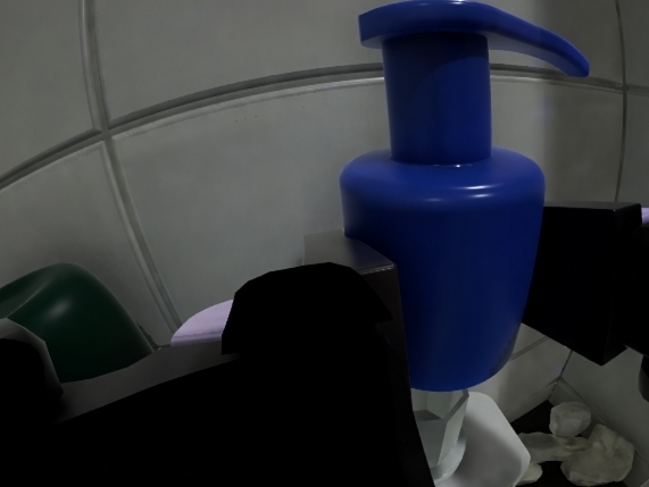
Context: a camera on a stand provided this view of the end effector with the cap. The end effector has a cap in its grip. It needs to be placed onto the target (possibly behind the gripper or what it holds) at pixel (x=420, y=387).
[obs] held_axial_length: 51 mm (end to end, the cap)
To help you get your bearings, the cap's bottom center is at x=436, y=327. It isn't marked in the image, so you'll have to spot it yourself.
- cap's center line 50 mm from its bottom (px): x=431, y=24
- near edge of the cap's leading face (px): x=434, y=393
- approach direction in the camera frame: [0.13, 0.90, 0.42]
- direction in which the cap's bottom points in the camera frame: [0.11, 0.90, 0.43]
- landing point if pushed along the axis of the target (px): x=430, y=401
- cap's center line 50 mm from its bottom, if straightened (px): x=424, y=25

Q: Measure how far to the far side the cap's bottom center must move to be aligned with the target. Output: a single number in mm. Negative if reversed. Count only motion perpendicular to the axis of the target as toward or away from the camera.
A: +4.3

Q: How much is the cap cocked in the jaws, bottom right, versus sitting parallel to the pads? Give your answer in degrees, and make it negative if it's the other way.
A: 0

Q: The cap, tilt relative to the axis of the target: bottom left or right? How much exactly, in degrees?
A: left, 1°
